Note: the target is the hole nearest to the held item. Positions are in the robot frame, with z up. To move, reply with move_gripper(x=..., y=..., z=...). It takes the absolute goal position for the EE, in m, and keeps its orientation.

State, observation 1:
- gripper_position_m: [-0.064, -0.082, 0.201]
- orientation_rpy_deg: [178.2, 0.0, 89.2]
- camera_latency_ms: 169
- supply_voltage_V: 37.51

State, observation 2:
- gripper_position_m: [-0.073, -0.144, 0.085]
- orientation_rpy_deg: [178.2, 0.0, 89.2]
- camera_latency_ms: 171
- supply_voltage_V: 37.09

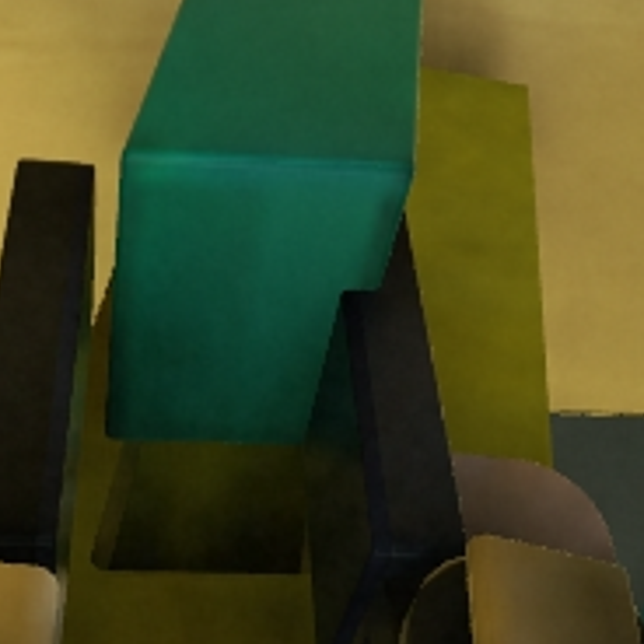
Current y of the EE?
-0.144
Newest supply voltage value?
37.09 V
